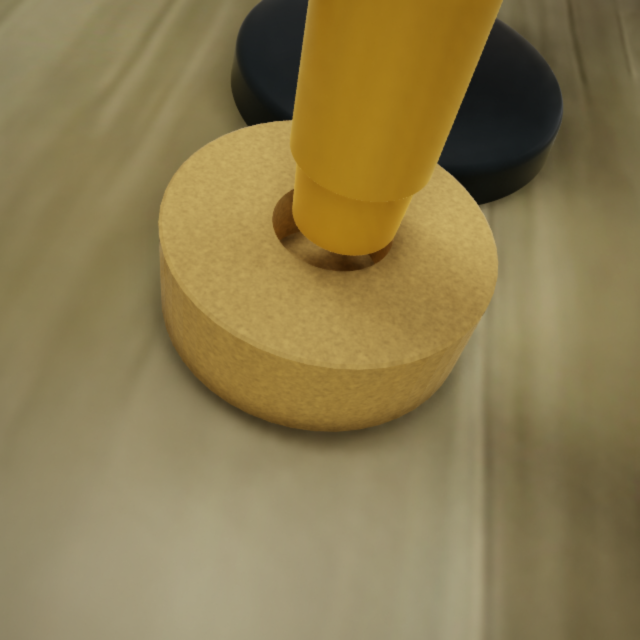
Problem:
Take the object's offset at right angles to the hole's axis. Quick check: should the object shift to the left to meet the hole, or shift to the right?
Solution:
It should shift to the left.

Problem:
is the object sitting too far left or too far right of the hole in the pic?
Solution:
too far right

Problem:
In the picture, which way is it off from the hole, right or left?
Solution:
right

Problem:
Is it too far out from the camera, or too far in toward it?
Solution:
Too far in toward the camera, 1.2 mm.

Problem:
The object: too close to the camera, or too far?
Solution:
Too close
